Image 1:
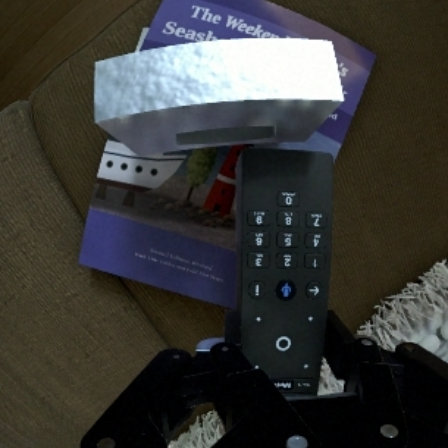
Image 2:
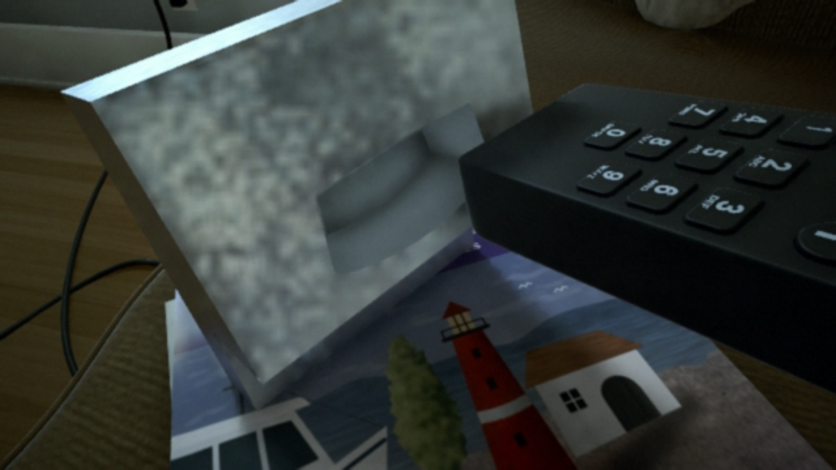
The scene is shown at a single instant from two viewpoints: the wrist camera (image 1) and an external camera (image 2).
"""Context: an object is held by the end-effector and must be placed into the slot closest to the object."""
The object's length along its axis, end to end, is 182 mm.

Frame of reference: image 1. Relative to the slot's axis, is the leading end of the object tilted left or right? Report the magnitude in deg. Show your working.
Leading end at (284, 152)
50 mm back along its center line: (284, 252)
If it were straight, that would be at (293, 252)
The difference has a component of 9.0 px left
At about 2.01 px/mm, that's 9.0 / 2.01 = 4.5 mm
Its back end leans asin(4.5 / 50) = 5° that way, so its leading end points right
So: 5° right
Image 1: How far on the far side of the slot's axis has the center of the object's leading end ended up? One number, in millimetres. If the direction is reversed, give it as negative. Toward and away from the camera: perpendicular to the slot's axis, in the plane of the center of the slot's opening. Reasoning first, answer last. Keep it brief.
Image 1: leading end at (284, 152), slot at (226, 135)
Image 2: leading end at (527, 159), slot at (413, 190)
Let g be the gap along the axis, d the offset away from image 1's camera, and s the offset to the right in image 1
s ≈ 27.2 mm
In image 1 it looks 10.2 mm out along the axis: 0.96 g + 0.29 d - 0.03 s = 10.2
In image 2 it looks -14.6 mm across the axis (down is positive): 0.67 d - 0.74 s = -14.6
Solving: g = 9.0 mm, d = 8.3 mm
So: 8.3
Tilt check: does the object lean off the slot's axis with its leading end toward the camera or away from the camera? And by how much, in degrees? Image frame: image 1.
1° toward
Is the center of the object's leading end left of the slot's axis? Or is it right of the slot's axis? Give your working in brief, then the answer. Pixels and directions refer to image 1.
Leading end at (284, 152), slot at (226, 135)
Gap along the axis ≈ 8.9 mm
Pushed straight in, it lands at (282, 135)
Its miss has a component of 56.5 px right
Scale that way ≈ 2.08 px/mm
Offset = 56.5 / 2.08 = 27.2 mm
So: right
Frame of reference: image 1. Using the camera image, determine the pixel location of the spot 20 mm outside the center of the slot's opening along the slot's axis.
(229, 175)
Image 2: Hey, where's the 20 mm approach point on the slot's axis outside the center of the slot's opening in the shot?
(478, 209)
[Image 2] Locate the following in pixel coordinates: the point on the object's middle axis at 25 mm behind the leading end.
(618, 184)
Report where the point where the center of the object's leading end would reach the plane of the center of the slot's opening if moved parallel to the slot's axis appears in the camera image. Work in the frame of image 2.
(499, 154)
